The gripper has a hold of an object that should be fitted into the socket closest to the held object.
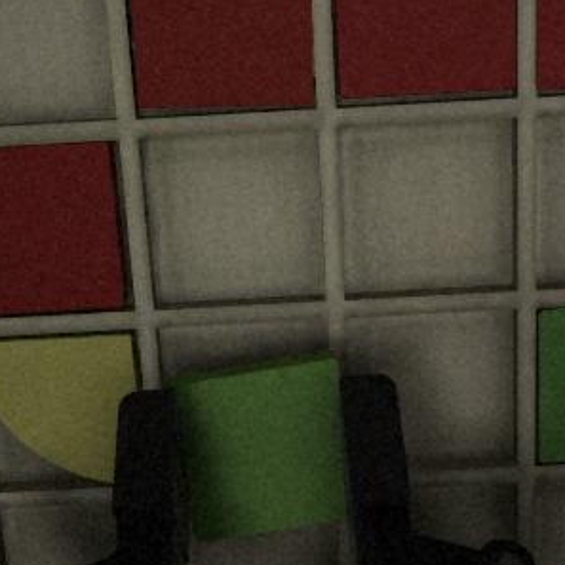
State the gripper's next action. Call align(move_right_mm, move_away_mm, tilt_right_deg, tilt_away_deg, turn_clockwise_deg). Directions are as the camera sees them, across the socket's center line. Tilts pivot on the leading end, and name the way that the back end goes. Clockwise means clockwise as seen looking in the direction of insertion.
align(-3.1, -2.9, -1, 0, 7)
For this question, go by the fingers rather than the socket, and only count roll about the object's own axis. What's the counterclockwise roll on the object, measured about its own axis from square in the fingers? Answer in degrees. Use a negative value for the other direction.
6
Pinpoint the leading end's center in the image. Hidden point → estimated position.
[264, 442]
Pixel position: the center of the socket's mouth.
[247, 403]
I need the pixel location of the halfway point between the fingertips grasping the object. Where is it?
[261, 428]
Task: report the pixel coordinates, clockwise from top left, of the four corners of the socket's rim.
[154, 327], [328, 318], [335, 476], [169, 485]
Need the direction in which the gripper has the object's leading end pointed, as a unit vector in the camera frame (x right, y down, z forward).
[-0.01, -0.24, 0.97]
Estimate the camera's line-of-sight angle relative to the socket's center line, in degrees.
24°
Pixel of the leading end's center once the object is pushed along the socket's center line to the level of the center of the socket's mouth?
[265, 421]
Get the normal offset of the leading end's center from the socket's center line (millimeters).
4.3 mm
